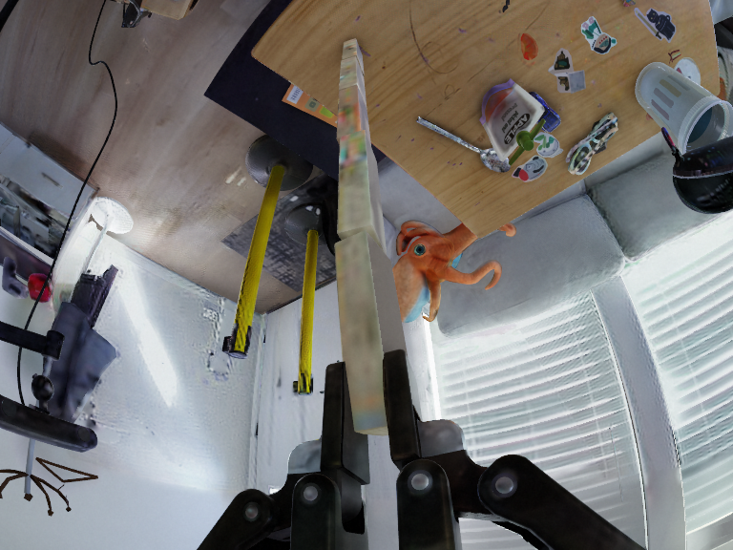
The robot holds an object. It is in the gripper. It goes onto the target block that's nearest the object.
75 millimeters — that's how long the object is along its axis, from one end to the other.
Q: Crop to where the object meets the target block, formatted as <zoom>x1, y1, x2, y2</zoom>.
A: <zoom>170, 110, 530, 470</zoom>
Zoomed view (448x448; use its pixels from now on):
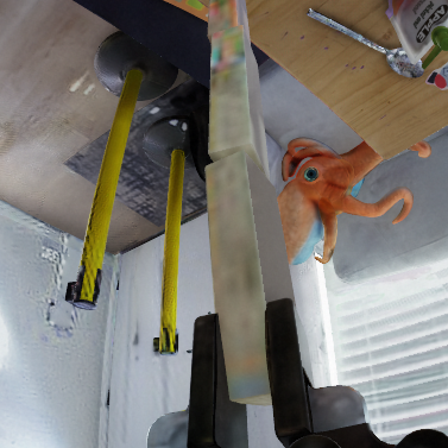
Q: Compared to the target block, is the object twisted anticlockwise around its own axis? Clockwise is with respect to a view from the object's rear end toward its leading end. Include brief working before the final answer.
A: Across its leading end, its midline runs from (222, 184) to (260, 169)
Matched to the target block, that would run from (221, 182) to (262, 171)
So it's rolled about 10° anticlockwise
Answer: Yes
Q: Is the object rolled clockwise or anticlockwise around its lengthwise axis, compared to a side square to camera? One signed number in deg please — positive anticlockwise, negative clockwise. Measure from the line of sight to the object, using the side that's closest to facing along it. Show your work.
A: Across its leading end, its midline runs from (222, 184) to (260, 169)
Square to the camera, that would run from (220, 179) to (262, 174)
So it's rolled about 24° anticlockwise
Answer: 24
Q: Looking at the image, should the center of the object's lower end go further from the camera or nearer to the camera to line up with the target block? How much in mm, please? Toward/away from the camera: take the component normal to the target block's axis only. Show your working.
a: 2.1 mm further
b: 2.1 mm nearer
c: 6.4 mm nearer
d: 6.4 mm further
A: Leading end at (241, 176), target block at (241, 171)
Gap along the axis ≈ 0.9 mm
Pushed straight on, it lands at (241, 175)
Its miss has a component of 3.8 px further from the camera
Scale that way ≈ 1.82 px/mm
Offset = 3.8 / 1.82 = 2.1 mm
Answer: b
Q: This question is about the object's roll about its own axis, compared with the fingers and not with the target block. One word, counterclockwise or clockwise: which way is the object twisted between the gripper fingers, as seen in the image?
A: counterclockwise
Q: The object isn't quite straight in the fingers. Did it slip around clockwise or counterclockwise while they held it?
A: It slipped around counterclockwise, 11 degrees.
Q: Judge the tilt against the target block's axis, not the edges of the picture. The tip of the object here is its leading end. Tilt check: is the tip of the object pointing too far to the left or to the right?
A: left
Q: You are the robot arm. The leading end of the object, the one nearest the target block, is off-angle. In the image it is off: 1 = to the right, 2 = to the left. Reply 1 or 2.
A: 2
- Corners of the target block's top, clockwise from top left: (207, 153), (251, 142), (271, 187), (232, 195)
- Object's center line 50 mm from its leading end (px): (257, 314)
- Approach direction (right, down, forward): [-0.04, -0.82, 0.57]
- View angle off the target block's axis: 50°
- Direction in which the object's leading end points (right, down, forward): [-0.10, -0.82, 0.57]
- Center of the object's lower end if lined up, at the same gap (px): (241, 173)
